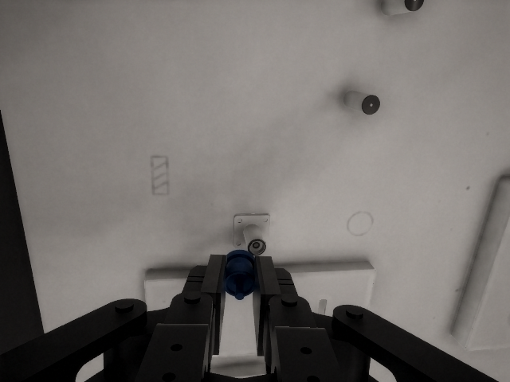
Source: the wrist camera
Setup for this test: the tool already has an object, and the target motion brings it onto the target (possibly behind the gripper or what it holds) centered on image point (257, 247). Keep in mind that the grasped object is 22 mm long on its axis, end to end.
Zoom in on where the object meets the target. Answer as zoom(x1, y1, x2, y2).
zoom(200, 230, 300, 330)
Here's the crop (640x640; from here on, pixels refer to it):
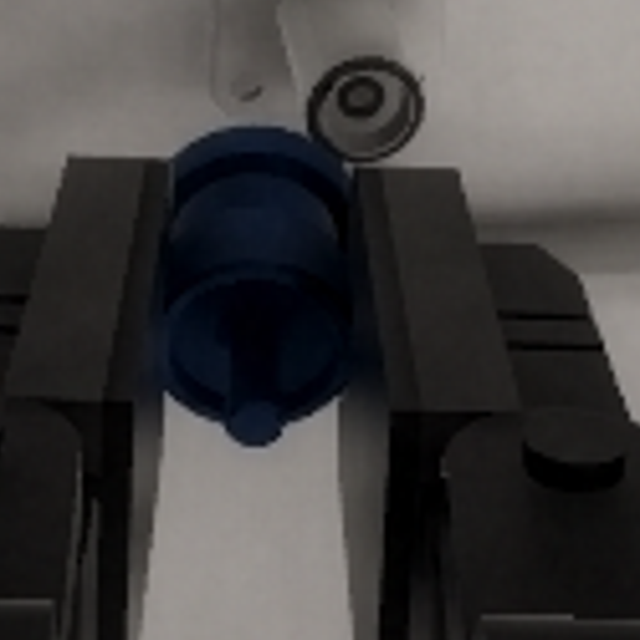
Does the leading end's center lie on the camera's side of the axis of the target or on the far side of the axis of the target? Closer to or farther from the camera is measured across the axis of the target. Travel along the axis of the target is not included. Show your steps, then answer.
Leading end at [255, 208], target at [366, 113]
Gap along the axis ≈ 1.9 mm
Pushed straight on, it lands at [251, 193]
Its miss has a component of 45.9 px away from the camera
Scale that way ≈ 12.23 px/mm
Offset = 45.9 / 12.23 = 3.8 mm
So: Far side
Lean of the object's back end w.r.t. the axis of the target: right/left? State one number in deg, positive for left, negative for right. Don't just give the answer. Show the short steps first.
Leading end at [255, 208]
20 mm back along its center line: [250, 400]
If it were straight, that would be at [295, 385]
The difference has a component of 47.3 px left
At about 16.45 px/mm, that's 47.3 / 16.45 = 2.9 mm
Its back end leans asin(2.9 / 20) = 8° that way, so its leading end points right
So: 8
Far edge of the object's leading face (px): [279, 291]
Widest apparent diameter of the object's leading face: 209 px
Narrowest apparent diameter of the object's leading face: 172 px
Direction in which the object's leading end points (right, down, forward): [-0.02, -0.41, 0.91]
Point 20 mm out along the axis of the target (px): [420, 277]
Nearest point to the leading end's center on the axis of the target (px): [371, 127]
